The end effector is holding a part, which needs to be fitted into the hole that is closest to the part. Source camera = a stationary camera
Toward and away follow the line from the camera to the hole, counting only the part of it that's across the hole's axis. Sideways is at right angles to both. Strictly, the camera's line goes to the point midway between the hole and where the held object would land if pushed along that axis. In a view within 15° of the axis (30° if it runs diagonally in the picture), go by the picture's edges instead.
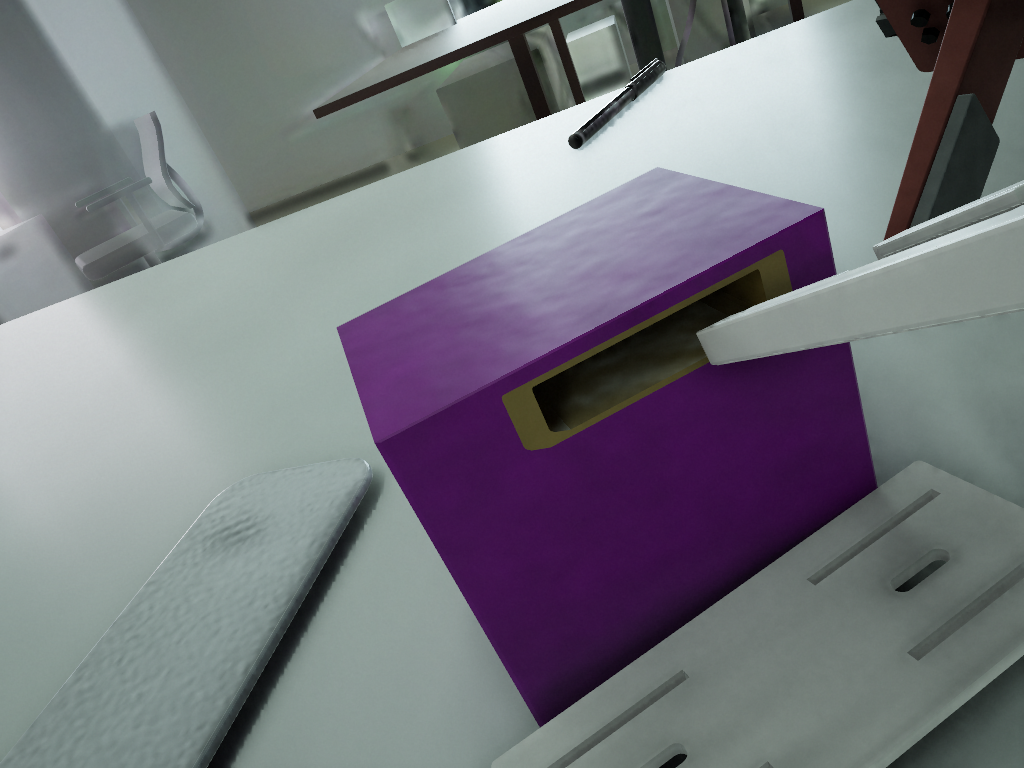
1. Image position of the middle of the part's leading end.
(809, 298)
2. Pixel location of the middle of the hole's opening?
(656, 353)
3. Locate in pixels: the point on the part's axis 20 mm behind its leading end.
(868, 278)
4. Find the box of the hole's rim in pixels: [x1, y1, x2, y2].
[534, 273, 767, 429]
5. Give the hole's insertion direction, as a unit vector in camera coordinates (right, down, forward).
[-0.30, -0.37, 0.88]
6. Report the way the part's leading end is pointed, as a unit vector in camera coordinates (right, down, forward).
[-0.03, 0.03, 1.00]
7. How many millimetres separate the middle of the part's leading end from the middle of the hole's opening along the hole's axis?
4.7 mm
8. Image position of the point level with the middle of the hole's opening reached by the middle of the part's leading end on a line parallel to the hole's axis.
(792, 290)
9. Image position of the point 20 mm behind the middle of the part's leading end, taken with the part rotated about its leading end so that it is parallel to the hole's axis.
(897, 334)
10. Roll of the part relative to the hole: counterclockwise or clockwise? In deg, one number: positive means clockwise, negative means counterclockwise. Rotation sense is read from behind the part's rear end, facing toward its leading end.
1
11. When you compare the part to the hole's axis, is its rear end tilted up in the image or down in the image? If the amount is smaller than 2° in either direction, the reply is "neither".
up
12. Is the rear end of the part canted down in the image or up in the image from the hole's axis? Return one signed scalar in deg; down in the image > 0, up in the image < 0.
-14
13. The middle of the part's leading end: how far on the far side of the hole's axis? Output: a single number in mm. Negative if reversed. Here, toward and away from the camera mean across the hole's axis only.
18.2
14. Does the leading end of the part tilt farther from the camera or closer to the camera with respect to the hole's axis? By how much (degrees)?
25° farther
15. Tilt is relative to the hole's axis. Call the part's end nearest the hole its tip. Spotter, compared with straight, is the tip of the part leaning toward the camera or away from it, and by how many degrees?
Away from the camera, 25°
